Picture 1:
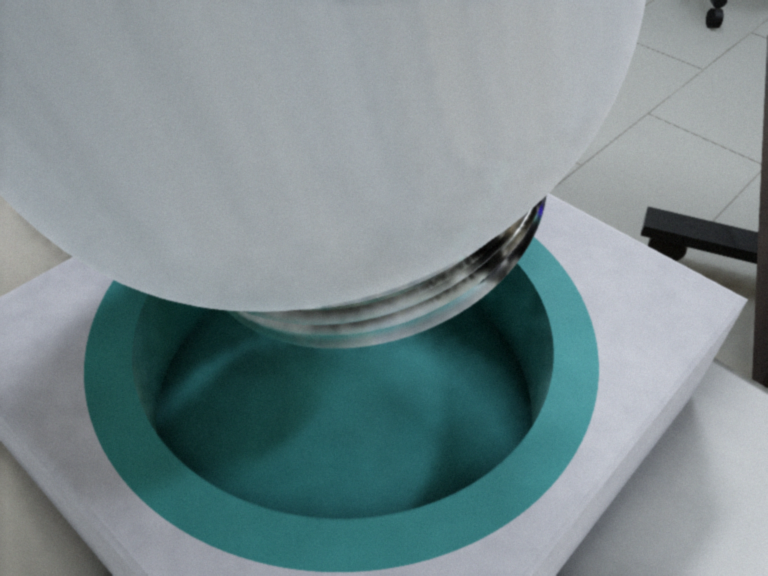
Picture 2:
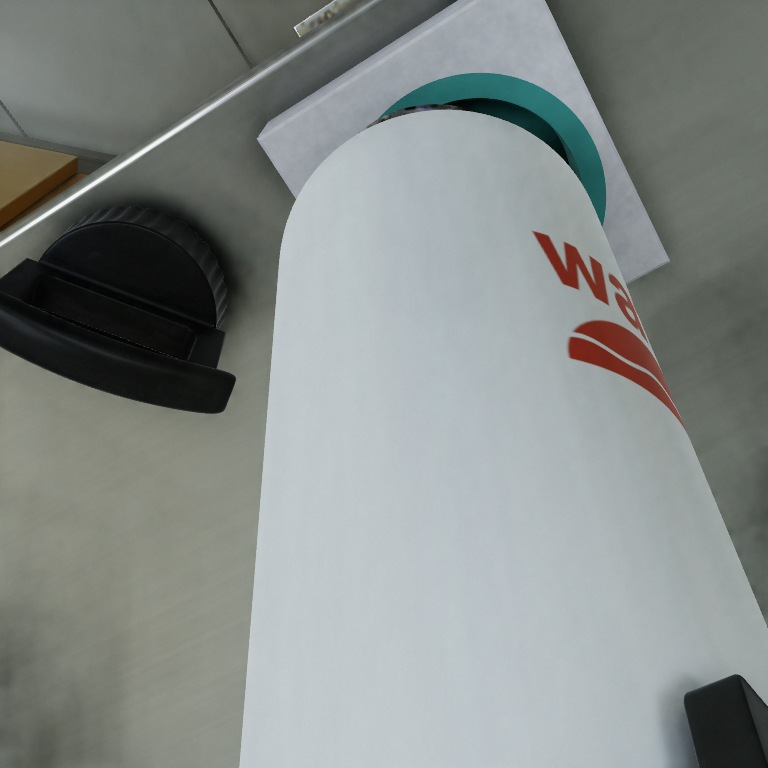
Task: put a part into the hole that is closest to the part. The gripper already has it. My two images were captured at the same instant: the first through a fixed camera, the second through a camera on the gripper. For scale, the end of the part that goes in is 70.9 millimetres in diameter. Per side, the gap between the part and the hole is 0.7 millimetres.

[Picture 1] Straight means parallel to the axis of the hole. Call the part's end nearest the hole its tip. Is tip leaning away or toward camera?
away

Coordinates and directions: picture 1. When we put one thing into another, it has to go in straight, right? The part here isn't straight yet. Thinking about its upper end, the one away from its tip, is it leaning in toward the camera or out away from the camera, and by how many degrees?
In toward the camera, 7 degrees.

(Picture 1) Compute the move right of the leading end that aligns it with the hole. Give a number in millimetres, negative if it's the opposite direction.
-3.4

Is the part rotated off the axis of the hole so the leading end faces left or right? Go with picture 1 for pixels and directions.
right

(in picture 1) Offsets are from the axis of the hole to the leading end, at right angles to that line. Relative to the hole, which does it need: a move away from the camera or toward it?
toward

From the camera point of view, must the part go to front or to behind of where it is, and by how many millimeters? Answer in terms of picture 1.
To front, 17.5 mm
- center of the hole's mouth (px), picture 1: (345, 324)
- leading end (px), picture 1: (366, 199)
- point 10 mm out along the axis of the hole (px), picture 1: (345, 284)
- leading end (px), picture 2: (428, 197)
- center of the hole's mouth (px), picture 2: (474, 210)
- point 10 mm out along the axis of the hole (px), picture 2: (477, 218)
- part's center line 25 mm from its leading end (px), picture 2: (435, 241)
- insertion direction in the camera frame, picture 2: [0.00, -0.44, 0.90]
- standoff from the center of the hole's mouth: 13.6 mm
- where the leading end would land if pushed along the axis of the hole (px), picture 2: (426, 186)
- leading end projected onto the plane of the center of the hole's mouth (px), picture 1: (365, 254)

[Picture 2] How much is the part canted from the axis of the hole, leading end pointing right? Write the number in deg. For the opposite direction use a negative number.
-3
